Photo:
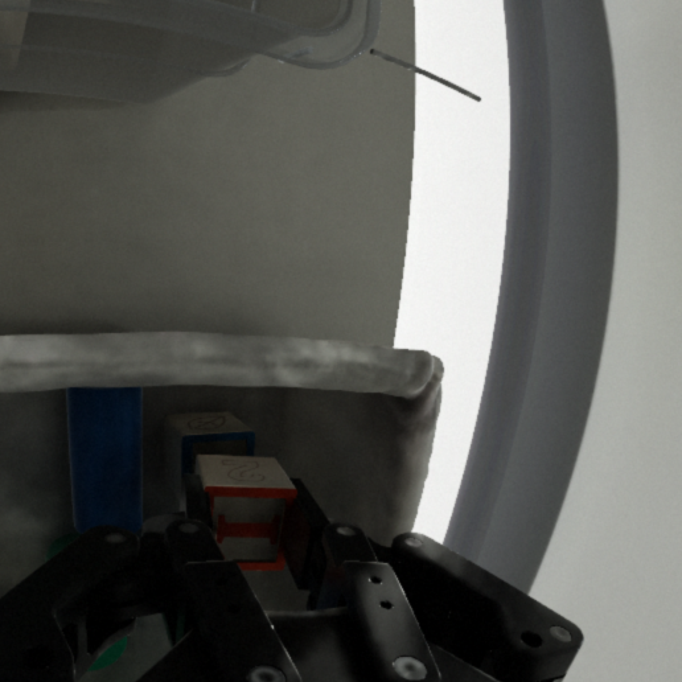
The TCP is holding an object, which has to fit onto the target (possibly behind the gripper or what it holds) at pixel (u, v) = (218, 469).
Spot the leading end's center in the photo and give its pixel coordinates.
(232, 493)
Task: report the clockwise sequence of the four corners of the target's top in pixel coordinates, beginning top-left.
(181, 435), (256, 430), (251, 499), (181, 507)
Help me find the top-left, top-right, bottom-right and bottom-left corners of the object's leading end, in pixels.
(196, 454), (275, 457), (265, 530), (190, 528)
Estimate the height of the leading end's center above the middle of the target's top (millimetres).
14 mm
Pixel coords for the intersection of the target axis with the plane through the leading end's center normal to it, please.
(230, 483)
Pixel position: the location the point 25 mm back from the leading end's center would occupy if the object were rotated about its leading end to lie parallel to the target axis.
(258, 524)
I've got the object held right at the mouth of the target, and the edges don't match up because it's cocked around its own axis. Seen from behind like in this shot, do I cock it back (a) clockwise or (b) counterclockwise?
b
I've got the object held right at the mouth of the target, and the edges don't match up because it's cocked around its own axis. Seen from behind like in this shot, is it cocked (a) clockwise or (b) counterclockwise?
a
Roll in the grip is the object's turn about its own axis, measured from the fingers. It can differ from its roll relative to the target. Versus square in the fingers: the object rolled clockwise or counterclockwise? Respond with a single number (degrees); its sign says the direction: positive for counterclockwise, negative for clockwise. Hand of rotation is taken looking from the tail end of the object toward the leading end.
0
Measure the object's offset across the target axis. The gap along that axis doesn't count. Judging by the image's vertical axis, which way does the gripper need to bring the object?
Up
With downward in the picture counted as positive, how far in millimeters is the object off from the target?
+4 mm
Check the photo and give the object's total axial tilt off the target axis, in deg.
12°
